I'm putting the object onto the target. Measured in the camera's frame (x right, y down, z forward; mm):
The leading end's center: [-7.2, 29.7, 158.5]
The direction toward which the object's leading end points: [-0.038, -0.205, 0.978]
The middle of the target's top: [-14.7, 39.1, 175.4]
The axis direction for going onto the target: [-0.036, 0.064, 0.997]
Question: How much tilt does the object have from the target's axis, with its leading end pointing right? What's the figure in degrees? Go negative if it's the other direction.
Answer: 0
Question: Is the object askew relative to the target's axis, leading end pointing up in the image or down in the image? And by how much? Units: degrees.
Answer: up, 15°
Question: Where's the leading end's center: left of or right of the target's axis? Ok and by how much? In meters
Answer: right, 0.007 m
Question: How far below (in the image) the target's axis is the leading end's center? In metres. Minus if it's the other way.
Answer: -0.008
